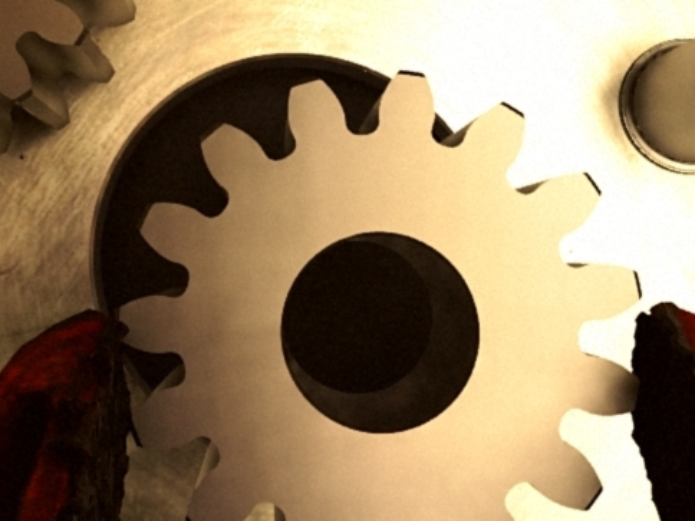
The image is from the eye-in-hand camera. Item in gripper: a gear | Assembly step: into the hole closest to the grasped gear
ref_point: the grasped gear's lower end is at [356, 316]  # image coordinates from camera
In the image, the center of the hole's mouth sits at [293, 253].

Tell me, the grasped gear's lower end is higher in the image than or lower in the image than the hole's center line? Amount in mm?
6.7 mm lower
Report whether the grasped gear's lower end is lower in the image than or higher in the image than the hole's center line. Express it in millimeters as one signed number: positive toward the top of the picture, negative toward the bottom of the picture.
-6.7
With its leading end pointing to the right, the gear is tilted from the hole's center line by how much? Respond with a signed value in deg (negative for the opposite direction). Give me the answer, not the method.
0
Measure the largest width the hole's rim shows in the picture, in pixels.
406
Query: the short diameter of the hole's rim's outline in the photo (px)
395
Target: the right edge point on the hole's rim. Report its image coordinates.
[495, 253]
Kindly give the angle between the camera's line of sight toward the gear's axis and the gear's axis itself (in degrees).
5
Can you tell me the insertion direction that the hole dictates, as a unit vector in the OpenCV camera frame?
[0.00, 0.14, 0.99]
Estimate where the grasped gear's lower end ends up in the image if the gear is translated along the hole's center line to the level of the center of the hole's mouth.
[338, 307]
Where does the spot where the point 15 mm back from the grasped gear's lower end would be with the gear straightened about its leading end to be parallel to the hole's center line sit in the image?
[370, 322]
